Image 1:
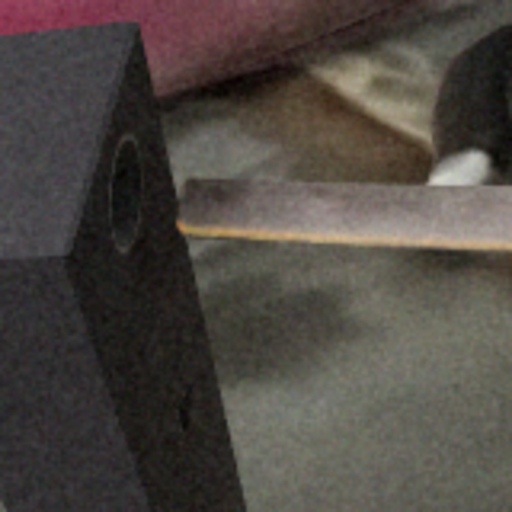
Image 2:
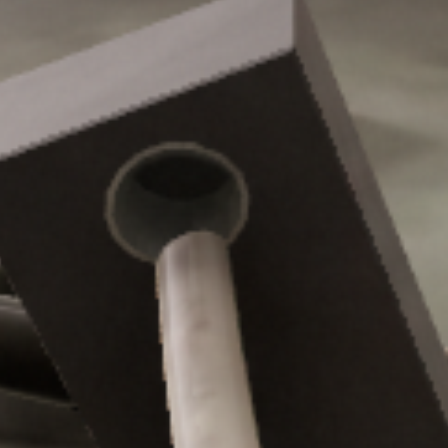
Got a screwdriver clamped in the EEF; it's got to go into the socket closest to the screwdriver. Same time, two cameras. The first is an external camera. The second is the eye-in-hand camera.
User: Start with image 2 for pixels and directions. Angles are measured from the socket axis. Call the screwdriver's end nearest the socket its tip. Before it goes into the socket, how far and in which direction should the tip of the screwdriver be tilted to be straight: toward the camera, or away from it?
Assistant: 8° away from the camera
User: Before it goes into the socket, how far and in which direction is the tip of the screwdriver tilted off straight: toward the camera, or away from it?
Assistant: 8° toward the camera
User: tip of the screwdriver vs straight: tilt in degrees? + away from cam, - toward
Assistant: -8°
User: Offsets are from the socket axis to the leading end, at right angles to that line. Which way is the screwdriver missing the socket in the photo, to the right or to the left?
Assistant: It's missing it to the right.
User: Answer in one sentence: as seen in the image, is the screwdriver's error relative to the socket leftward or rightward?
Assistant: Its error is rightward.
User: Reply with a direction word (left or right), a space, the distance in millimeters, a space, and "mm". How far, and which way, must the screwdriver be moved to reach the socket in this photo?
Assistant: left 1.3 mm
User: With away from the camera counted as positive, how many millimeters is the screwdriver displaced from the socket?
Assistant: 1.6 mm
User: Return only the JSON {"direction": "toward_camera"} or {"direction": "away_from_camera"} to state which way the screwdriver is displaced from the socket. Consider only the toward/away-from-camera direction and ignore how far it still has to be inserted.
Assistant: {"direction": "away_from_camera"}
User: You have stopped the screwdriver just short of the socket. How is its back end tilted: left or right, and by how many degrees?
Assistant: Right, 8°
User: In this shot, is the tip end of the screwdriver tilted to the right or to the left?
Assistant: It's tilted to the left.
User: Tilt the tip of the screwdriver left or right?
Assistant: Right
